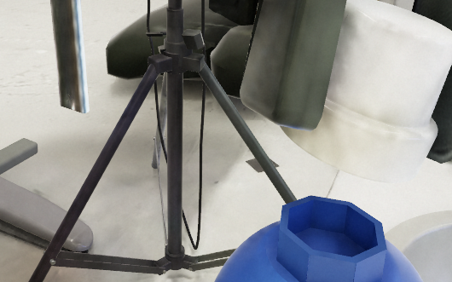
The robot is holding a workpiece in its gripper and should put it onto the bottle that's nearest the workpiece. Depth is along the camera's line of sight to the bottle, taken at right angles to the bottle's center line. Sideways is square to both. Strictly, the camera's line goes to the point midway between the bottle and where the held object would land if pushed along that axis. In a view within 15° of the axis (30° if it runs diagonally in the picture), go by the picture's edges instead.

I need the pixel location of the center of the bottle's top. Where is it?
[331, 225]

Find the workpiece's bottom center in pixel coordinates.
[343, 140]

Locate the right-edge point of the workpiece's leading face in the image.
[416, 170]

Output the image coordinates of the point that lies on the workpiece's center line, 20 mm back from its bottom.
[389, 35]

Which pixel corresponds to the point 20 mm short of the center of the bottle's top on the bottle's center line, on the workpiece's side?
[344, 128]

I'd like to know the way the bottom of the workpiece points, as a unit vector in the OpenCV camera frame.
[-0.26, 0.91, 0.32]

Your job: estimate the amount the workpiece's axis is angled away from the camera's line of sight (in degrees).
68°

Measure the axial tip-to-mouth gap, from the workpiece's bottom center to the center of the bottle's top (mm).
18 mm

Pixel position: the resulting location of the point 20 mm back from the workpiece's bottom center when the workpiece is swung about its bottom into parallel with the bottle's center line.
[358, 30]

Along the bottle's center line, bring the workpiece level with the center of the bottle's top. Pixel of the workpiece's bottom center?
[331, 226]

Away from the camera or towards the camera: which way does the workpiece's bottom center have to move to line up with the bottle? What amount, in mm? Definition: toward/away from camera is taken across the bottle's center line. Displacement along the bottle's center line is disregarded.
0 mm

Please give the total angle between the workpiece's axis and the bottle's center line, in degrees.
14°
